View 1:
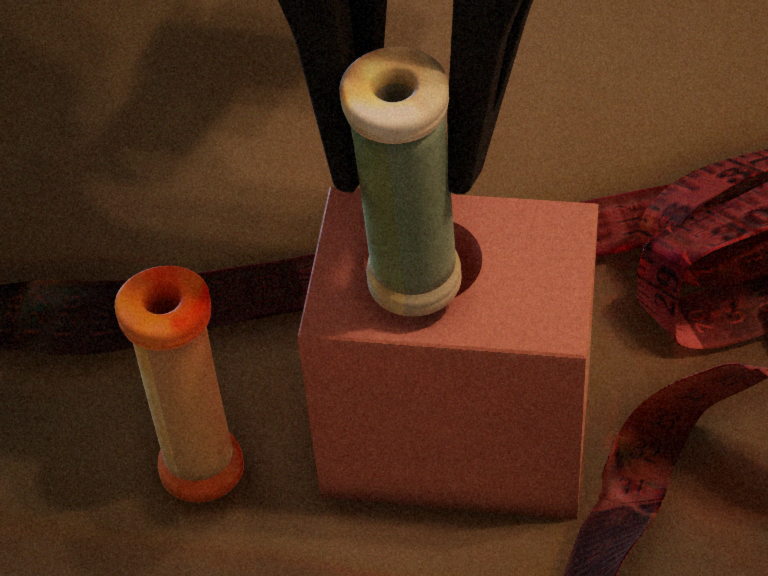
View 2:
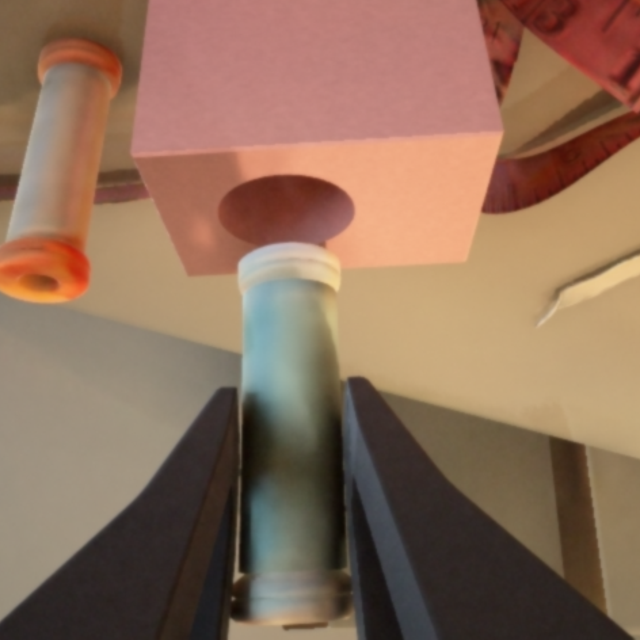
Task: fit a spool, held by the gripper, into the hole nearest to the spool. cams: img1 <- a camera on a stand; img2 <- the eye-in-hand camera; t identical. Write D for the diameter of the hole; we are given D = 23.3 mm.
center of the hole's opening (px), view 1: [423, 259]
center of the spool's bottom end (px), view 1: [414, 280]
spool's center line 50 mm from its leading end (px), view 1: [396, 109]
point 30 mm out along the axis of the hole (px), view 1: [417, 153]
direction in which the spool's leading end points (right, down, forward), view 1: [0.07, 0.58, 0.81]
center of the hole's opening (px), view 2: [286, 214]
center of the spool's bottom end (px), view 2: [289, 260]
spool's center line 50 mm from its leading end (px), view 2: [293, 569]
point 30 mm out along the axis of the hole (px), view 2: [289, 384]
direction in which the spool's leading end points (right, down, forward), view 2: [-0.02, -0.91, 0.41]
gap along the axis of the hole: 4.1 mm
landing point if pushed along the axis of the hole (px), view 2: [288, 240]
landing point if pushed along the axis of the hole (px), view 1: [415, 294]
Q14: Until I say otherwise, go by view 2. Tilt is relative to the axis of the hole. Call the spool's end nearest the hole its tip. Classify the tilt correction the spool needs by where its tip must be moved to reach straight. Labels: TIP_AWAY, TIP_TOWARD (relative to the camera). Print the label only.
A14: TIP_AWAY
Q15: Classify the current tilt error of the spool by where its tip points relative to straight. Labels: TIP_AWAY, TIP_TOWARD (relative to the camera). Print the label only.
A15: TIP_TOWARD
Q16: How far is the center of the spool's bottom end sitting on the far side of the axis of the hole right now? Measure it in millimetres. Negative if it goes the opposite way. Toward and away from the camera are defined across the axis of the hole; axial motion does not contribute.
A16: 9.0
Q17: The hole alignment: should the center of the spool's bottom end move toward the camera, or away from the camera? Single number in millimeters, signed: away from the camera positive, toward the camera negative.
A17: -9.0
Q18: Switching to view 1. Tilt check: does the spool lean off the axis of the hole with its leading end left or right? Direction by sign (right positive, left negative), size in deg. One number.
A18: 1
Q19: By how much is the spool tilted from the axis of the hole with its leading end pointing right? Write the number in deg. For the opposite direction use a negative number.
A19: 1
